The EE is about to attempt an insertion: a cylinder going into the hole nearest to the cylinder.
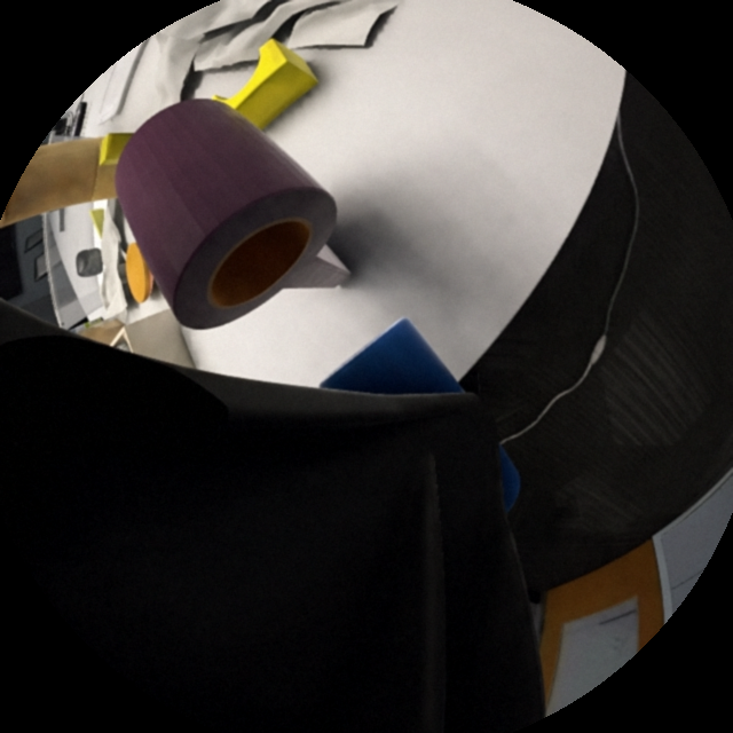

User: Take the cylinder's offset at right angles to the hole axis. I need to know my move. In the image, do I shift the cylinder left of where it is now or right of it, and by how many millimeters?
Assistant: Left of it, 6.3 mm
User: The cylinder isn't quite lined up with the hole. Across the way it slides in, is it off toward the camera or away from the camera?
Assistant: away
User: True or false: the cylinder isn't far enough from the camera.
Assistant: False
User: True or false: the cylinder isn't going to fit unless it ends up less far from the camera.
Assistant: True
